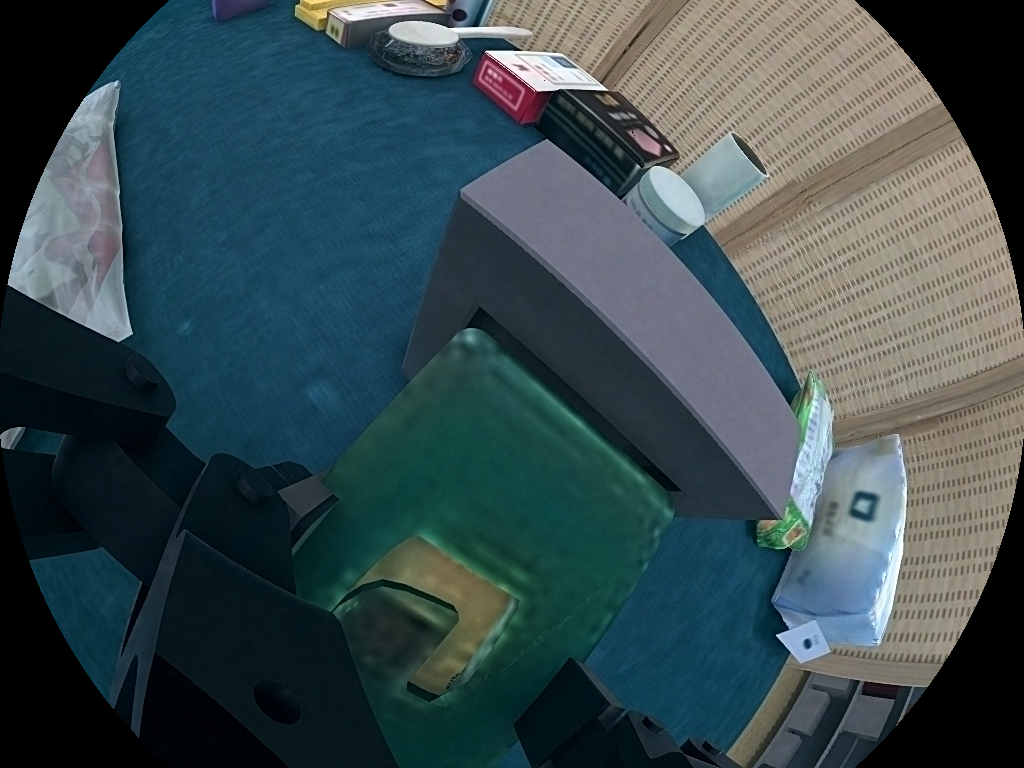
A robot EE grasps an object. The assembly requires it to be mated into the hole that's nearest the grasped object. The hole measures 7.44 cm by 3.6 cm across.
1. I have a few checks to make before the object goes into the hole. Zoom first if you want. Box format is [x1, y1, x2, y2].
[290, 150, 880, 740]
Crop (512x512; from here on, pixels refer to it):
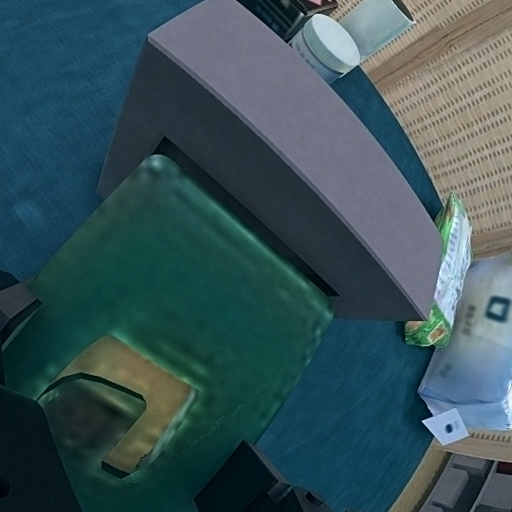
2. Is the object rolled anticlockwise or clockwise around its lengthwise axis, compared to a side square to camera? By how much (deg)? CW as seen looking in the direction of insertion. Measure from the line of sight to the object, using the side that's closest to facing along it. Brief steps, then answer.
Across its leading end, its midline runs from (146, 172) to (301, 302)
Square to the camera, that would run from (143, 187) to (320, 300)
So it's rolled about 19° clockwise
Answer: 19 deg clockwise
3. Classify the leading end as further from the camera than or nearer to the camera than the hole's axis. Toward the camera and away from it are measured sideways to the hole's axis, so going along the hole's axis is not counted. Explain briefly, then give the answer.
Leading end at (231, 244), hole at (232, 233)
Gap along the axis ≈ 4.0 mm
Pushed straight in, it lands at (237, 234)
Its miss has a component of 2.2 px nearer to the camera
Scale that way ≈ 1.28 px/mm
Offset = 2.2 / 1.28 = 1.7 mm
Answer: nearer
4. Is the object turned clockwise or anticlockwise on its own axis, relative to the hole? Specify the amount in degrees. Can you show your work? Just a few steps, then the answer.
Across its leading end, its midline runs from (146, 172) to (301, 302)
Matched to the hole, that would run from (147, 172) to (300, 302)
So it's rolled about 1° anticlockwise
Answer: 1 deg anticlockwise
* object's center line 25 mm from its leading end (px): (187, 311)
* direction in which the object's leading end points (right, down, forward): [0.55, -0.73, 0.41]
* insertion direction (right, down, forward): [0.55, -0.72, 0.41]
